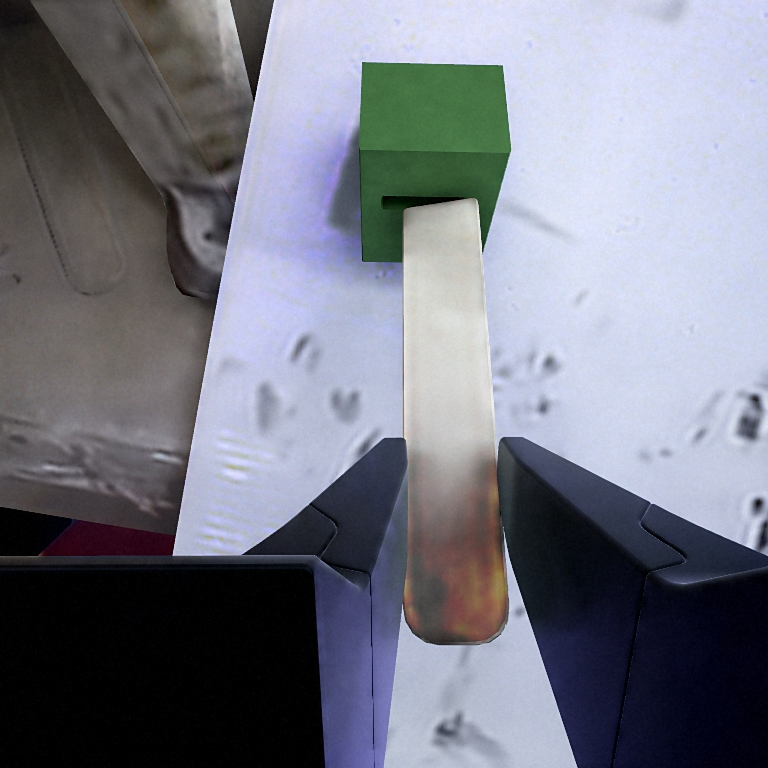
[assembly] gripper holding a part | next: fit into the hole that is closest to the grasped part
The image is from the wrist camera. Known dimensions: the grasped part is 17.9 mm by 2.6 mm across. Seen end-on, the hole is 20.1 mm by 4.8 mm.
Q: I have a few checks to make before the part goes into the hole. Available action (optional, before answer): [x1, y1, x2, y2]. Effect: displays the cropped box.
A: [280, 160, 590, 470]
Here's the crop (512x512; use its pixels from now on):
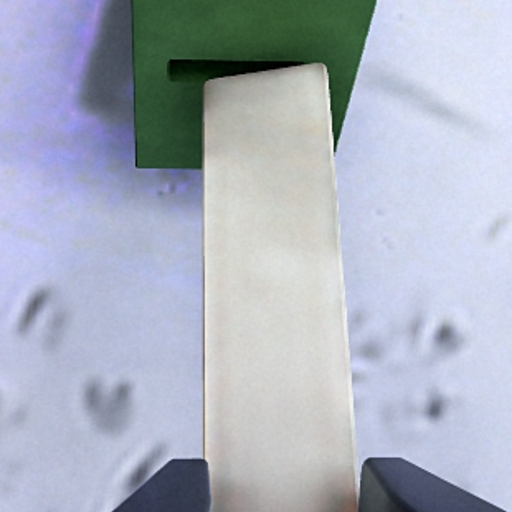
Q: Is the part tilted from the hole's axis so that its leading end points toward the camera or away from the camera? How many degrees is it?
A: Away, 3°
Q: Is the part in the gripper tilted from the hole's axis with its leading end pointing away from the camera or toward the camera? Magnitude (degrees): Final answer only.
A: Away, 3°
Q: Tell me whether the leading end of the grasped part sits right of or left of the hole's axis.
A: Right
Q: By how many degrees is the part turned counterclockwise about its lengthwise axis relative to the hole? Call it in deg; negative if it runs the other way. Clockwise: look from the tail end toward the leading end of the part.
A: 14
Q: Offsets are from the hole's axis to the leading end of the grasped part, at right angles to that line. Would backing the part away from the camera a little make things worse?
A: No
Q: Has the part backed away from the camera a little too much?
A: No
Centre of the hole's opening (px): (235, 71)
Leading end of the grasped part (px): (264, 75)
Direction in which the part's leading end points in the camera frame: [0.01, -0.89, 0.46]
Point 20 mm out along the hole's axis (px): (237, 185)
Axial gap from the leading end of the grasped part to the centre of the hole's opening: 2.7 mm
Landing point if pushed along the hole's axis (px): (263, 60)
